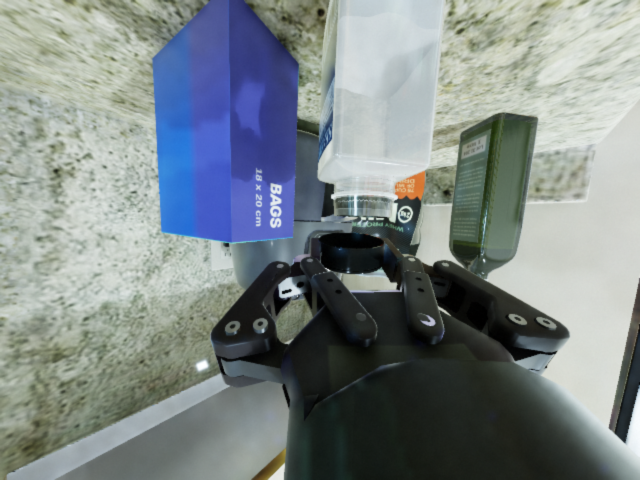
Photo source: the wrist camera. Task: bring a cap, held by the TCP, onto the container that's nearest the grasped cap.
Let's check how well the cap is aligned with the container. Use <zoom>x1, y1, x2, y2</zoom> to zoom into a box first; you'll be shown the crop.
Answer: <zoom>260, 160, 410, 310</zoom>
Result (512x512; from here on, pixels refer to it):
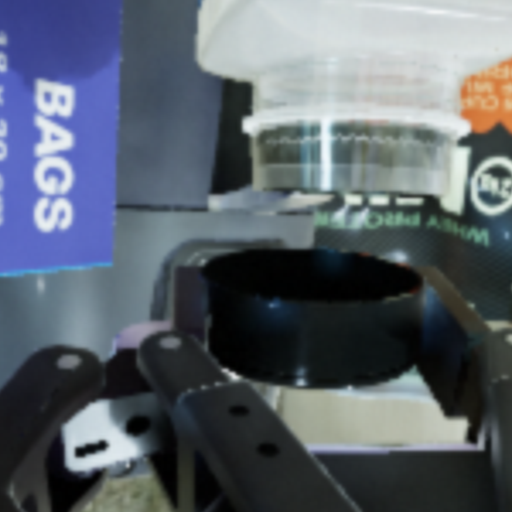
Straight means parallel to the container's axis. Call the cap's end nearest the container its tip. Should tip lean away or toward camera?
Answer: away
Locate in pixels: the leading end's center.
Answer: (309, 271)
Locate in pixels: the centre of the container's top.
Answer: (347, 193)
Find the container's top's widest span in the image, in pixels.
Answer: 195
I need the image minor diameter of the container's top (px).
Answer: 7
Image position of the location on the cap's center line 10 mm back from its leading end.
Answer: (307, 310)
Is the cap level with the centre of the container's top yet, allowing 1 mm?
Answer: No
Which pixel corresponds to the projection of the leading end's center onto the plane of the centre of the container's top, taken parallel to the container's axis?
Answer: (314, 190)
